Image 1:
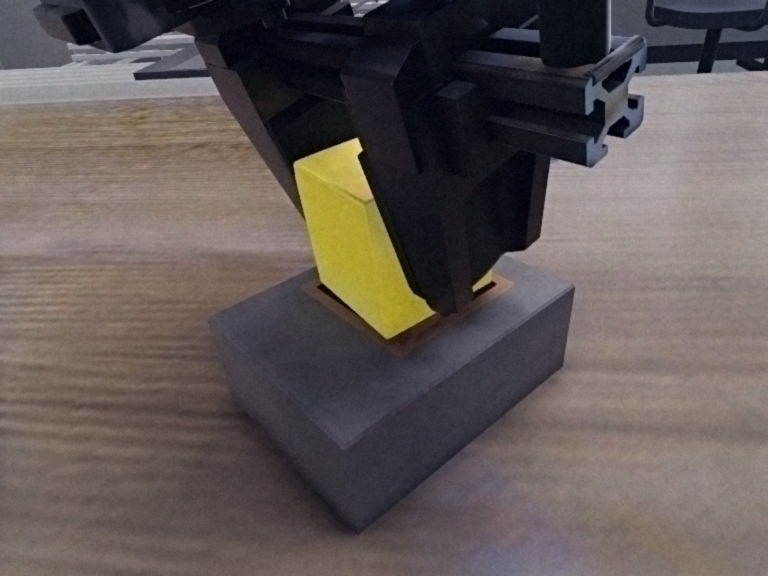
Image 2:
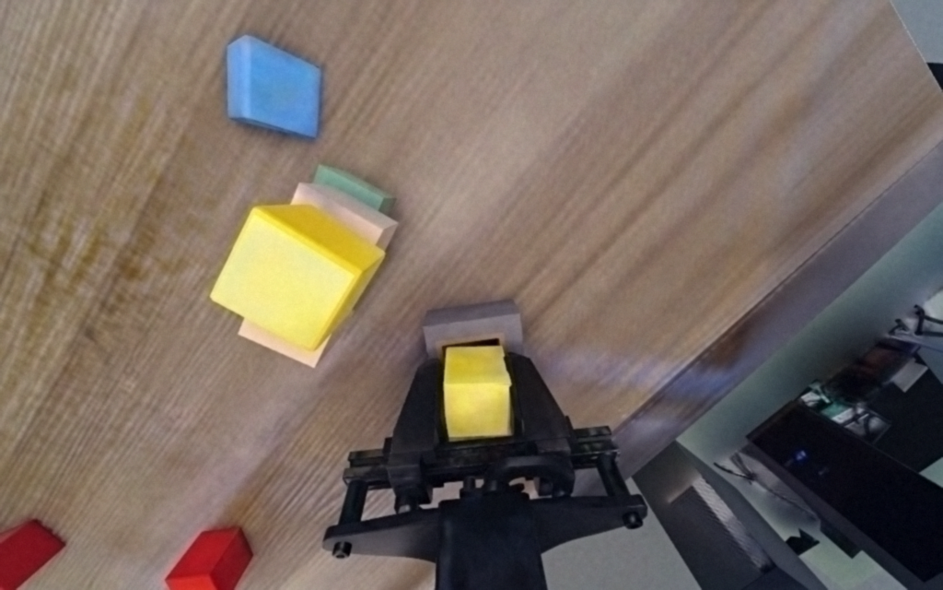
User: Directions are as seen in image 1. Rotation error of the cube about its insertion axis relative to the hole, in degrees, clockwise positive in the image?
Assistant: +6.8
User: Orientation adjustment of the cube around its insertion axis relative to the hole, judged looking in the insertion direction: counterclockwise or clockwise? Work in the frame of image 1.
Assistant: counterclockwise
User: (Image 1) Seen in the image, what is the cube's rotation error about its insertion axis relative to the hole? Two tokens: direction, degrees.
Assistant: clockwise 6.8
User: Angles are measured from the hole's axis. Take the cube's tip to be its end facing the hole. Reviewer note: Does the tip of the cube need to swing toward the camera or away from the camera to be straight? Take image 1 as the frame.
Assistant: The tip needs to swing 2.0° toward the camera.
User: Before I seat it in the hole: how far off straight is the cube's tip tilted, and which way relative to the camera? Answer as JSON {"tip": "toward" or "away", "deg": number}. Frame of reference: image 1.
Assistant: {"tip": "away", "deg": 2.0}
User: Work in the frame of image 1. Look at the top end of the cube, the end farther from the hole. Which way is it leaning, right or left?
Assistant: Left
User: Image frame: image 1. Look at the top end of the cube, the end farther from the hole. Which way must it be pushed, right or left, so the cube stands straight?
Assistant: Right
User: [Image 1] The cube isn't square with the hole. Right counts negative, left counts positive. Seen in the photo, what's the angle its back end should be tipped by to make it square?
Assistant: -3.6°
